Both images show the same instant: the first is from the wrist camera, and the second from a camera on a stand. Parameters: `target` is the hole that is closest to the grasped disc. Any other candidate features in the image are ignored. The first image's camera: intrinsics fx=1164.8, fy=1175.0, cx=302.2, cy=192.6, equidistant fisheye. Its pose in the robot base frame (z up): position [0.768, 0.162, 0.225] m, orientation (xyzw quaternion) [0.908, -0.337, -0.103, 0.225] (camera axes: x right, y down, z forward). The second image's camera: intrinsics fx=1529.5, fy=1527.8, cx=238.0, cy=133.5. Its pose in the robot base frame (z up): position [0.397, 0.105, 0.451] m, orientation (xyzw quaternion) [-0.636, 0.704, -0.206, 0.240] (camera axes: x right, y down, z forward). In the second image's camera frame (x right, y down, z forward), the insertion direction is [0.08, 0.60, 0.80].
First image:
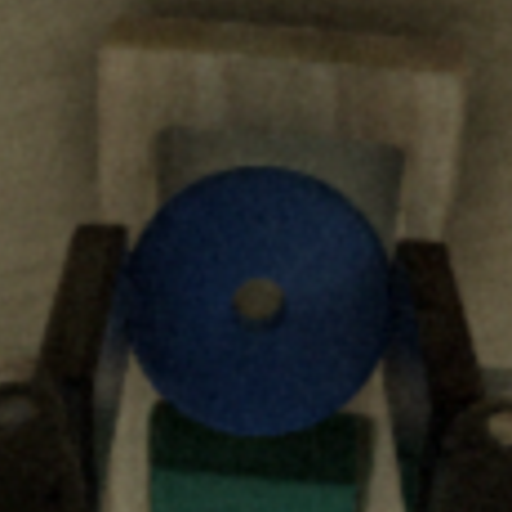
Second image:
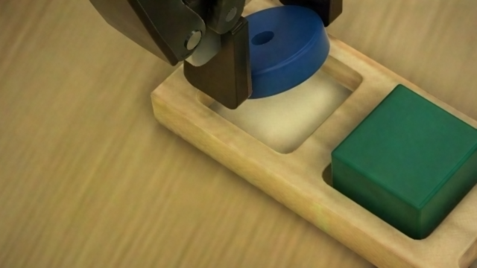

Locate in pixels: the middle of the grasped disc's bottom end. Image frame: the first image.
(257, 292)
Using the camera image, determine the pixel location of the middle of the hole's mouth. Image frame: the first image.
(273, 249)
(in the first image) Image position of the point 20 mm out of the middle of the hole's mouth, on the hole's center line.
(265, 324)
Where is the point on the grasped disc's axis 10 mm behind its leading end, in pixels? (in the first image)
(259, 305)
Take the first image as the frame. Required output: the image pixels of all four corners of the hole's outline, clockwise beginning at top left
(146, 123), (416, 144), (388, 361), (146, 341)
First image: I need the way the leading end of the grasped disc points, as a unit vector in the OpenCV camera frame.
[-0.06, -0.09, 0.99]
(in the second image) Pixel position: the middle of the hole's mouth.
(279, 87)
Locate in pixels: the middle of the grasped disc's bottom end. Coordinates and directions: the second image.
(273, 64)
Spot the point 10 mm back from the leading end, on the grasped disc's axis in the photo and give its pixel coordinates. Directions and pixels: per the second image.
(262, 38)
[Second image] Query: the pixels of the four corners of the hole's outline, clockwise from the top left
(191, 96), (272, 20), (367, 77), (286, 158)
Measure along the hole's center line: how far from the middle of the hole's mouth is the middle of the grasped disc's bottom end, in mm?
13 mm
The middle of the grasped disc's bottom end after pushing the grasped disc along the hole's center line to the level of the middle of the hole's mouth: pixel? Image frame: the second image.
(275, 90)
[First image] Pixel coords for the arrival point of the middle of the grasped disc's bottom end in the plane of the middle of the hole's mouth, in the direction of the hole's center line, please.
(263, 247)
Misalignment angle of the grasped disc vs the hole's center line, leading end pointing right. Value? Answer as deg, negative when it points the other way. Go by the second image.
+14
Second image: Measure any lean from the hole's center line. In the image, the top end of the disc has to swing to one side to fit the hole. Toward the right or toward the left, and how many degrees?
Toward the right, 14°
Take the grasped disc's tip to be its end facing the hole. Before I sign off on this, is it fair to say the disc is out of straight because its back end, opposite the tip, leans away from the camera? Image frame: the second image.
Yes
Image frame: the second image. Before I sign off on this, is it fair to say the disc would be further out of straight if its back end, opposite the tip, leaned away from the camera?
Yes
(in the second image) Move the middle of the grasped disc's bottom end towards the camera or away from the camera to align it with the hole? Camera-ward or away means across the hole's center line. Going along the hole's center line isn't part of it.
Away
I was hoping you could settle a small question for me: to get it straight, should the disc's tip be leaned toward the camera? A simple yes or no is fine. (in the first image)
Yes
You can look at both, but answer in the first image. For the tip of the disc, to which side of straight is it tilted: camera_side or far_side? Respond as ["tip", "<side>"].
["tip", "far_side"]
